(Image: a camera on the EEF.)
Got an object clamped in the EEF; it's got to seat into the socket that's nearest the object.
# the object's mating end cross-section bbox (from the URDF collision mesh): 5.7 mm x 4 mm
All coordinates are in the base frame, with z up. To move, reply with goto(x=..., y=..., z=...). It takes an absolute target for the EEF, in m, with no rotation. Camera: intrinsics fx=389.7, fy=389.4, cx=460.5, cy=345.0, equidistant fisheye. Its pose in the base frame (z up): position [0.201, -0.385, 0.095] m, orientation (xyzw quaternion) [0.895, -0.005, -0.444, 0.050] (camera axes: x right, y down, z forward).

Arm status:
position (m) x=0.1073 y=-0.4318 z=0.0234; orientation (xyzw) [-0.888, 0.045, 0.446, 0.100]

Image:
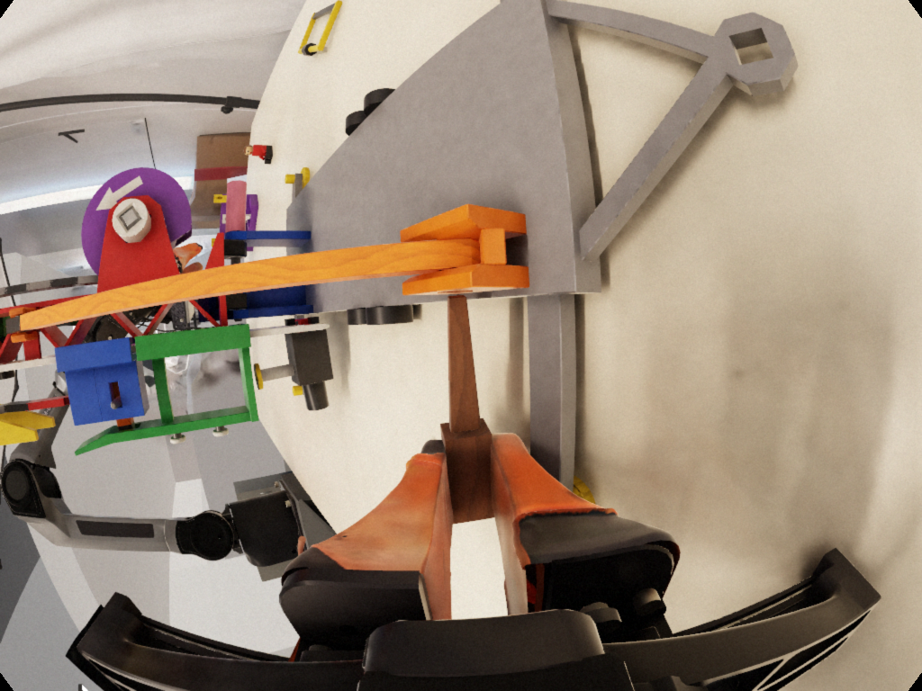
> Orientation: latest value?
[-0.888, 0.045, 0.446, 0.100]
